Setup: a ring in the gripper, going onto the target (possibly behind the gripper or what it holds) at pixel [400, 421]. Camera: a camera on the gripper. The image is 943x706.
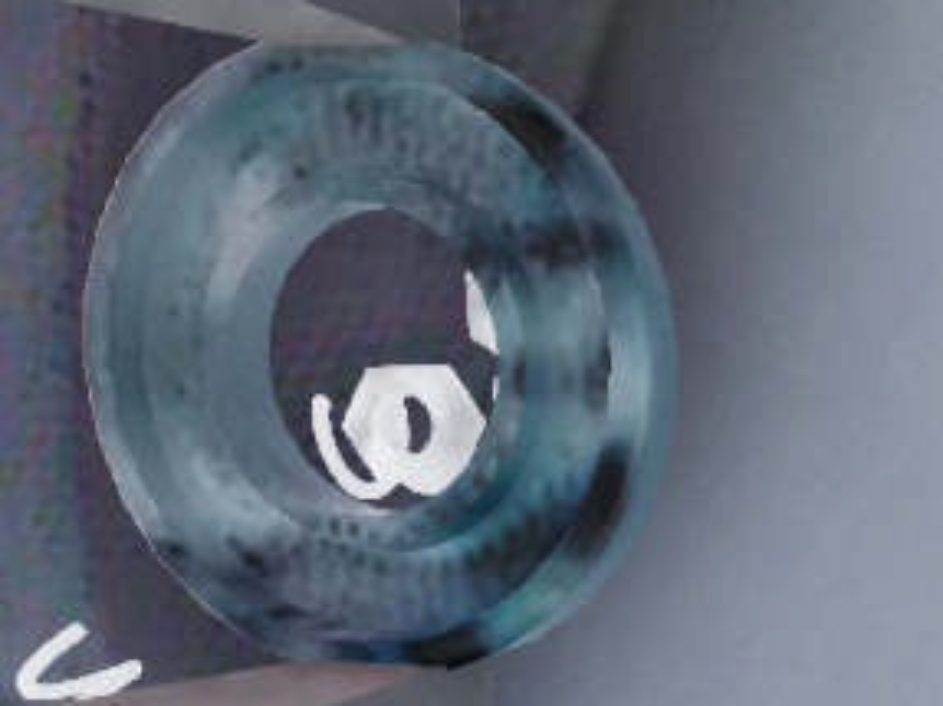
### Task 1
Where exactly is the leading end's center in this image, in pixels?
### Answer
[399, 361]
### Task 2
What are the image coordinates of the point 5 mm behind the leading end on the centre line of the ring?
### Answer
[360, 359]
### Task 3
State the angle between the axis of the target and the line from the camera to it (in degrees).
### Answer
24
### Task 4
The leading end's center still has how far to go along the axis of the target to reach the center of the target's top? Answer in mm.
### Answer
4.7 mm
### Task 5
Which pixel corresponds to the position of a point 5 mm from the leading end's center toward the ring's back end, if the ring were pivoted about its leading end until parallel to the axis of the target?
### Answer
[370, 360]
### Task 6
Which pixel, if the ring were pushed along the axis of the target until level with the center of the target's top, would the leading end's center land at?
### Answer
[425, 363]
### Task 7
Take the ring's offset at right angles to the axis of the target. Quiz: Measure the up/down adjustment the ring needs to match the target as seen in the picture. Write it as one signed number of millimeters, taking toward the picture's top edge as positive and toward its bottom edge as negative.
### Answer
-4.6 mm
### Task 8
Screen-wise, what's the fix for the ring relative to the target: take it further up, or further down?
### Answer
Take it further down on the screen.
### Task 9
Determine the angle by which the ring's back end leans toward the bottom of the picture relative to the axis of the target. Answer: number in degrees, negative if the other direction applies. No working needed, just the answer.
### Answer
0
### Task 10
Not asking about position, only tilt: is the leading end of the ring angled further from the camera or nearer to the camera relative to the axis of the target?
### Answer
Nearer
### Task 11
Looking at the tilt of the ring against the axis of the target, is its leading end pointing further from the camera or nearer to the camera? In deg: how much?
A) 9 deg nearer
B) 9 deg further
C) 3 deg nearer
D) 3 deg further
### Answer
A
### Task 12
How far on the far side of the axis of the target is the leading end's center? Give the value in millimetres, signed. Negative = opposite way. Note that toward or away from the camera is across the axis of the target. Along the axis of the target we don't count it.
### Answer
-2.2
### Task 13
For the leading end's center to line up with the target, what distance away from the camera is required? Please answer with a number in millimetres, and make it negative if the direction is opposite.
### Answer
+2.2
